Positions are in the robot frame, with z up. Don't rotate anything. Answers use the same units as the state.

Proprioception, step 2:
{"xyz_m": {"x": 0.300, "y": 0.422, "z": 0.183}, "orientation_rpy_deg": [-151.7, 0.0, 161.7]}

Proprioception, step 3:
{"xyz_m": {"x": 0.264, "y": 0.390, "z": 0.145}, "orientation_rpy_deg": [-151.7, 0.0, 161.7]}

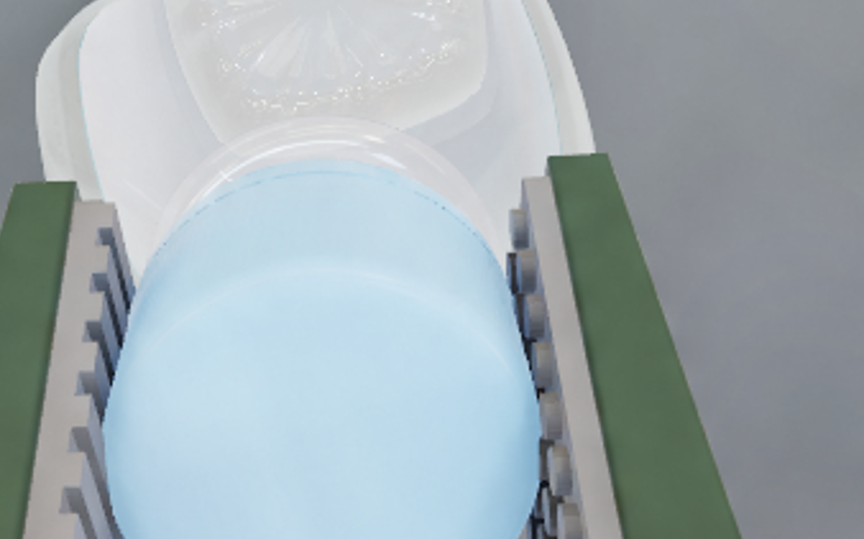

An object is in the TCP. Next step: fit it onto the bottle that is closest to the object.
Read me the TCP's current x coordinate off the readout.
0.264
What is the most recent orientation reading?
[-151.7, 0.0, 161.7]
